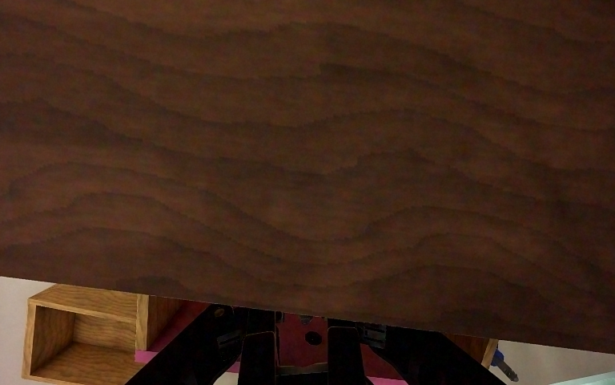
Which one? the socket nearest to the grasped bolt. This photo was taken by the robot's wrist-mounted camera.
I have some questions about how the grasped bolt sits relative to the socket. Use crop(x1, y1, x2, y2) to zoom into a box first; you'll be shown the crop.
crop(240, 280, 340, 380)
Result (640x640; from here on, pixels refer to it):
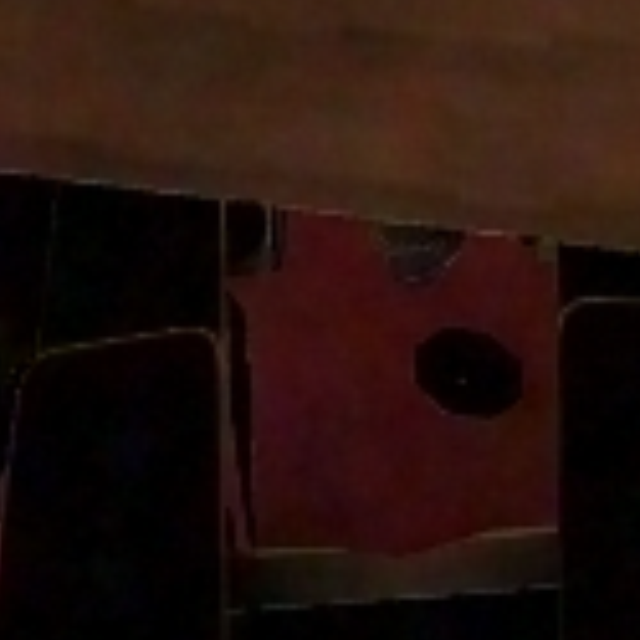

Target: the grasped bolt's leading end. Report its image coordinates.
(419, 271)

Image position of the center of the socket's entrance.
(469, 365)

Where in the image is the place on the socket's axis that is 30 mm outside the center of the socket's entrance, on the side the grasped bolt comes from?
(518, 111)

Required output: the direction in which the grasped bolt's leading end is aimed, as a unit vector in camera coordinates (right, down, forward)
[0.06, 0.98, 0.18]

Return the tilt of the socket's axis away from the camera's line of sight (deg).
48.8

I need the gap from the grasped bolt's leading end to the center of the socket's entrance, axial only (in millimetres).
9

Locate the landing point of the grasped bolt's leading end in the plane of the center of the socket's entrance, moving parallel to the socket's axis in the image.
(406, 346)

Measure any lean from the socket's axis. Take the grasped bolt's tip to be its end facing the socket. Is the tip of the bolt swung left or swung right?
It's swung right.

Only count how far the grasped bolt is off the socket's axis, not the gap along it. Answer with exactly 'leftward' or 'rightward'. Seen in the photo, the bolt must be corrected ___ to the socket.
rightward

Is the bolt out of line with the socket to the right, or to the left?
left

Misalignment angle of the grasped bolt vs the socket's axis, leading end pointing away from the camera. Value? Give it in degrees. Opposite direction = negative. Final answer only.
2.6

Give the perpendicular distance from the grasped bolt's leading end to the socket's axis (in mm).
7
